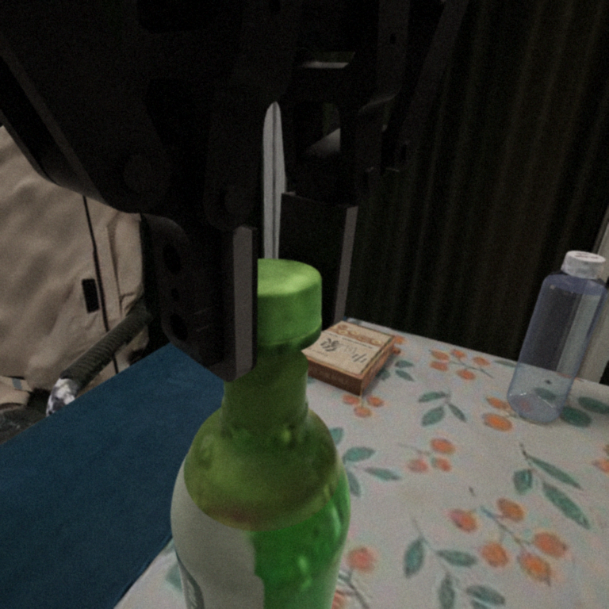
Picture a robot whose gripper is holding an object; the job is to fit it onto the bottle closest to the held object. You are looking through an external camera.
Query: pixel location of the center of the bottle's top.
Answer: (266, 361)
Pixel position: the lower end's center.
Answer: (267, 330)
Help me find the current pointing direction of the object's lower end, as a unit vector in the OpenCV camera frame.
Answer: [-0.01, 0.92, 0.39]
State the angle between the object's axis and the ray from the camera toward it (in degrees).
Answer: 63°
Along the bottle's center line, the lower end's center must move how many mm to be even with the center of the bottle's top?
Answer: 11.8 mm
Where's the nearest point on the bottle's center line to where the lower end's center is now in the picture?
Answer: (266, 326)
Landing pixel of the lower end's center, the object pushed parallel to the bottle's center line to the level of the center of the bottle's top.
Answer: (266, 365)
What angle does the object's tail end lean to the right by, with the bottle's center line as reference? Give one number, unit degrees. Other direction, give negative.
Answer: -2
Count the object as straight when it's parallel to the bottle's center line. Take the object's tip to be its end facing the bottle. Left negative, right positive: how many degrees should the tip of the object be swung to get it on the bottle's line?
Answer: -2°
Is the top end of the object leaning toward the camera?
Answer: No
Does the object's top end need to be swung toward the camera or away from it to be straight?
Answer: The top end needs to be swung toward the camera.
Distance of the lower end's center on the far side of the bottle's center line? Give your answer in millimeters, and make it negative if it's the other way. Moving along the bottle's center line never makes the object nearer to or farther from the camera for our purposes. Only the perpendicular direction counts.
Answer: -2.0
